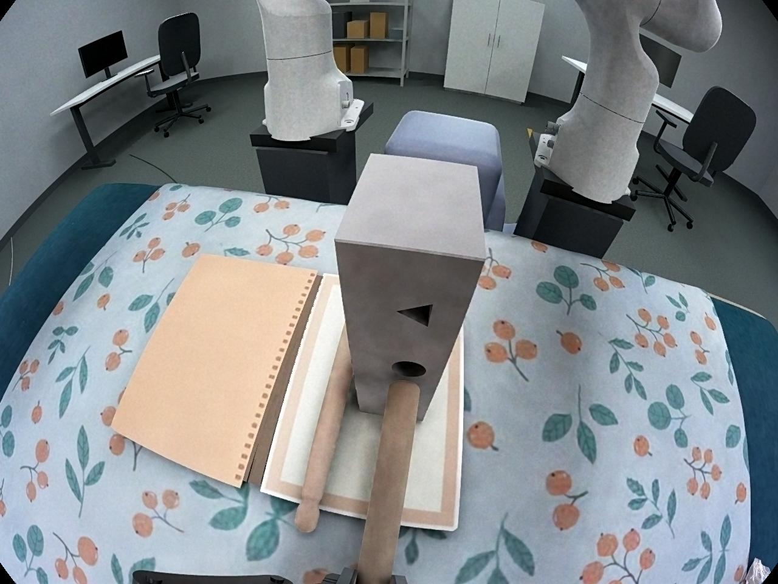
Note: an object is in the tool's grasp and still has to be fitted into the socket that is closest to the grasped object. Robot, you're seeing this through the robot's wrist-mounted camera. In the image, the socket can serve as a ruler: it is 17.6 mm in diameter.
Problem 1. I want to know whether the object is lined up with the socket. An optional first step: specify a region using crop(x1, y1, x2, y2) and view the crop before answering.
crop(290, 340, 480, 530)
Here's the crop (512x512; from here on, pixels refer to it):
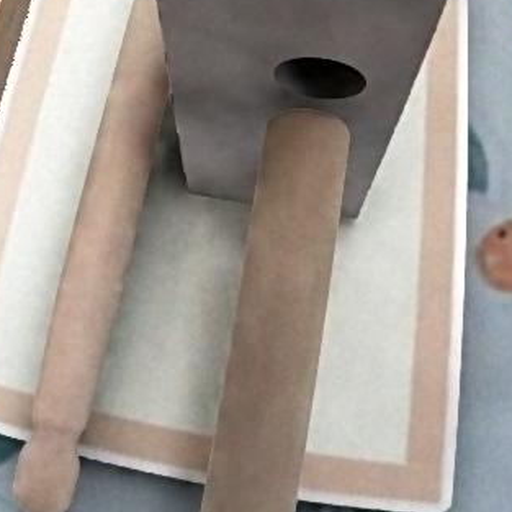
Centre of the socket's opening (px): (319, 79)
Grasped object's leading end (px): (310, 112)
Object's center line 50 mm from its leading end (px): (272, 364)
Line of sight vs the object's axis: 73°
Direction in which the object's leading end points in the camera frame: [0.15, -0.84, 0.53]
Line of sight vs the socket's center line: 64°
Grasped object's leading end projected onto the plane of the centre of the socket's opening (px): (312, 100)
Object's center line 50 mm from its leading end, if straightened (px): (272, 362)
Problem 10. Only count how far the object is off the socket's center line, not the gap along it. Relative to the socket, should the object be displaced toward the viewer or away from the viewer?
Toward the viewer
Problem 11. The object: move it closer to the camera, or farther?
Closer
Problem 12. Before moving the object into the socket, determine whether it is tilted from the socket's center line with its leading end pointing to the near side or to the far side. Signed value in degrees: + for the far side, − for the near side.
-7
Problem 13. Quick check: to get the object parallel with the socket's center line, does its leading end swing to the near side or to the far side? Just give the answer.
Far side
